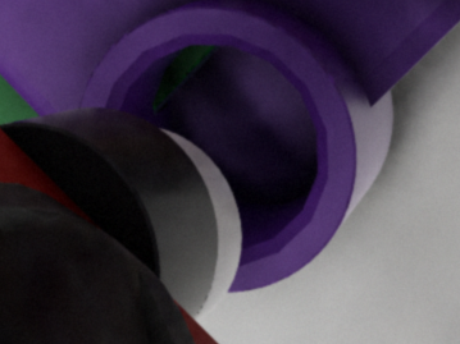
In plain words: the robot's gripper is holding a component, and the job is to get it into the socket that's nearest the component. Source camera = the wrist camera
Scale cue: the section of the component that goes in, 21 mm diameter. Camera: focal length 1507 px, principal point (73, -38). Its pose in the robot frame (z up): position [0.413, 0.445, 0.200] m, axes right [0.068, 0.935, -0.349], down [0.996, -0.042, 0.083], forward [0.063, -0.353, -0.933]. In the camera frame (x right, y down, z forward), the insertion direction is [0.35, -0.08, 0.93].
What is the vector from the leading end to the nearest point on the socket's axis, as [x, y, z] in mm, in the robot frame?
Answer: [-2.6, -0.3, 0.0]
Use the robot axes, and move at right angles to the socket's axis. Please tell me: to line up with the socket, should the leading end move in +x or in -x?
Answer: -x
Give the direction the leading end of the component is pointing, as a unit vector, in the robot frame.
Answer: [0.09, 0.05, -0.99]
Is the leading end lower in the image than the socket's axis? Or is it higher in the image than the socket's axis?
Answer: Lower
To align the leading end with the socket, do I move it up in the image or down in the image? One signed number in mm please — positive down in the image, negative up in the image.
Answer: -2.6
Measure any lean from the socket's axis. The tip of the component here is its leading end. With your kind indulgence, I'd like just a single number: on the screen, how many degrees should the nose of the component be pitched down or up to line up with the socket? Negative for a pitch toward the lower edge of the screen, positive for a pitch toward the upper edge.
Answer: +5°
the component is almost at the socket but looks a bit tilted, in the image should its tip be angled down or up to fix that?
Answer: its tip should be angled up.
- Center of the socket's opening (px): (210, 150)
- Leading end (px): (147, 227)
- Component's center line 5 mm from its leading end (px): (129, 235)
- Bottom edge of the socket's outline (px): (209, 262)
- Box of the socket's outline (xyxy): [103, 39, 322, 261]
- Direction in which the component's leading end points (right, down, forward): [0.40, 0.00, 0.92]
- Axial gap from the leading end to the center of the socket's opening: 25.9 mm
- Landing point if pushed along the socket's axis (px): (214, 172)
